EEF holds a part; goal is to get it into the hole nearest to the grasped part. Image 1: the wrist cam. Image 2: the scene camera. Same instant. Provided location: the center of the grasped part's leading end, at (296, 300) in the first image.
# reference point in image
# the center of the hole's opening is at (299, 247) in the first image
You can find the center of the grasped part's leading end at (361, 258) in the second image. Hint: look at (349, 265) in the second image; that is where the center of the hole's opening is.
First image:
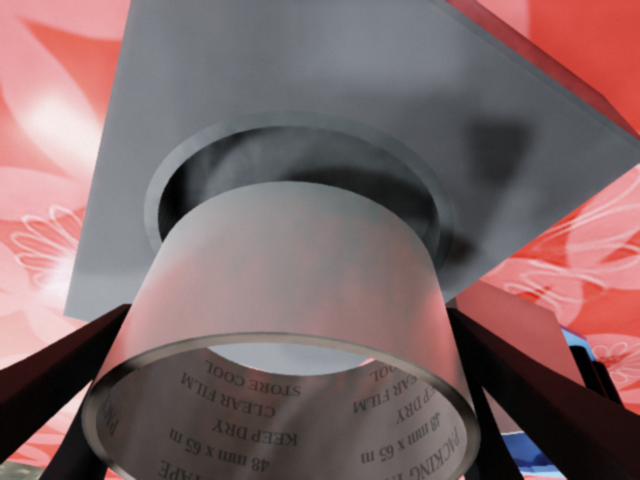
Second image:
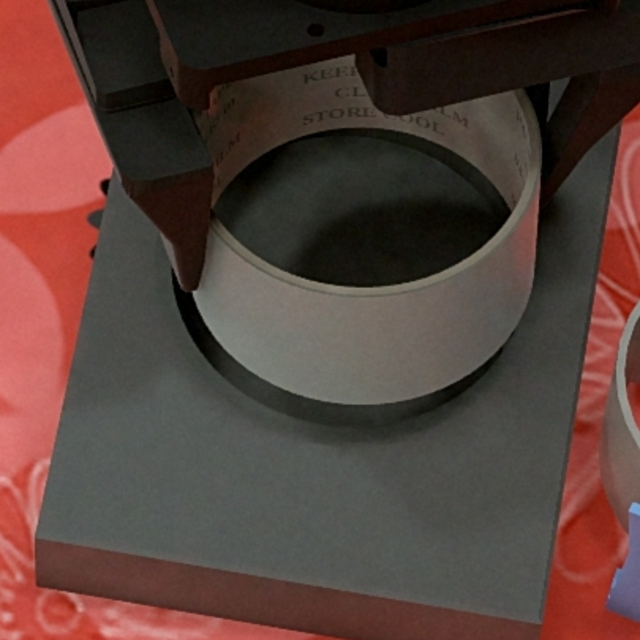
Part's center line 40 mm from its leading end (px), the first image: (284, 432)
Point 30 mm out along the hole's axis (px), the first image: (292, 330)
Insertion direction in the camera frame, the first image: [0.03, -0.72, 0.69]
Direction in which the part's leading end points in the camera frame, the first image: [0.02, -0.62, 0.78]
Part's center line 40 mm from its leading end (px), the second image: (362, 161)
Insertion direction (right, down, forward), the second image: [-0.04, 0.44, 0.90]
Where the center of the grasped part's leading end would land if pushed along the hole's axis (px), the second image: (358, 288)
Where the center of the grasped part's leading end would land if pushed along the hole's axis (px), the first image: (299, 261)
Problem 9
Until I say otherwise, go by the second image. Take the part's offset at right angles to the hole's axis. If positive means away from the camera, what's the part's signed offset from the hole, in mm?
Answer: -6.0 mm
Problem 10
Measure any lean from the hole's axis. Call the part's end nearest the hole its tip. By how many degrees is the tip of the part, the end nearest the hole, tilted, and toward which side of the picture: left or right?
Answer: 3° to the right
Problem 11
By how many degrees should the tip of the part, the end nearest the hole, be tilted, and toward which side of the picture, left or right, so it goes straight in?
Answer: 3° to the left
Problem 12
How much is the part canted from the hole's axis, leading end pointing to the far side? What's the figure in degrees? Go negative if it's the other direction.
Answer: -7
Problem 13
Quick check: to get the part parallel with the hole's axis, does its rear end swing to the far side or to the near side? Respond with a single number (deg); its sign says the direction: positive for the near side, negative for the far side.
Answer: 7
